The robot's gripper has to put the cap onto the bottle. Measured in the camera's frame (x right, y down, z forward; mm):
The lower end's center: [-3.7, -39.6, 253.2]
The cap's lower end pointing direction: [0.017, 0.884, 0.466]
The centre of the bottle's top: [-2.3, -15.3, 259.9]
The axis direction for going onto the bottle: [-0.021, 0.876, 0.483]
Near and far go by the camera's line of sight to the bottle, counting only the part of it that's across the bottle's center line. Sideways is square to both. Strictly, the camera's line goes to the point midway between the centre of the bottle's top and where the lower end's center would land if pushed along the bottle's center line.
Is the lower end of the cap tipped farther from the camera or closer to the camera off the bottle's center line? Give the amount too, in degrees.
1° closer
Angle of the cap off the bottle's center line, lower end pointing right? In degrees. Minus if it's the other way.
+2
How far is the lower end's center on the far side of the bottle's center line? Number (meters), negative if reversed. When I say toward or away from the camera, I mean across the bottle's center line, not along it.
+0.006
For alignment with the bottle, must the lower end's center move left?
no
